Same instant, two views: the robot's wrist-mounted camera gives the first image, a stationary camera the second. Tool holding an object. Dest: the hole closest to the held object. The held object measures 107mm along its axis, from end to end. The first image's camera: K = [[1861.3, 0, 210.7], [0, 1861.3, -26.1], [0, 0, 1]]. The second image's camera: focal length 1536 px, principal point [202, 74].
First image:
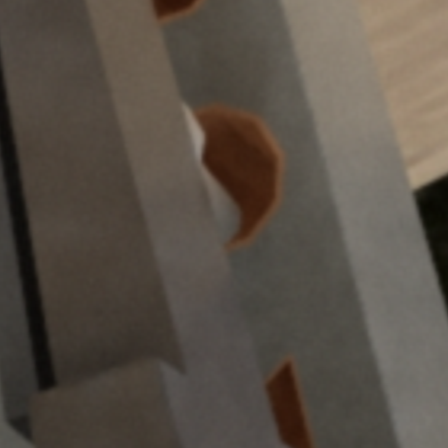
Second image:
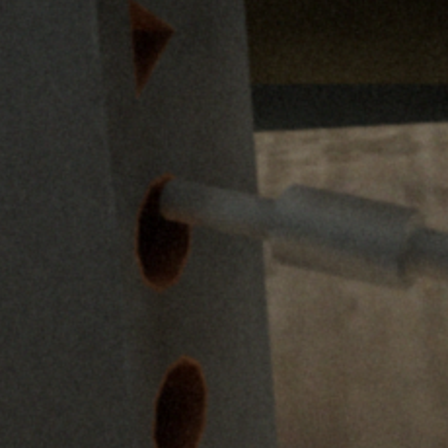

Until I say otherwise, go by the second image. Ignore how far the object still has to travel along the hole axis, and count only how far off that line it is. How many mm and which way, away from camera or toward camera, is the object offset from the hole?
1.4 mm toward the camera.
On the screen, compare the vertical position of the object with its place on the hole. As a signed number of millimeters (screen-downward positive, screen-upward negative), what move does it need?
+4.0 mm
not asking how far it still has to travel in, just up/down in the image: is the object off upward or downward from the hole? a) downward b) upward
b
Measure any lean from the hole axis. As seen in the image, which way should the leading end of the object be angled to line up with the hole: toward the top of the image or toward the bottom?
bottom
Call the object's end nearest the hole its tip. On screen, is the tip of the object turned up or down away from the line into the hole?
up
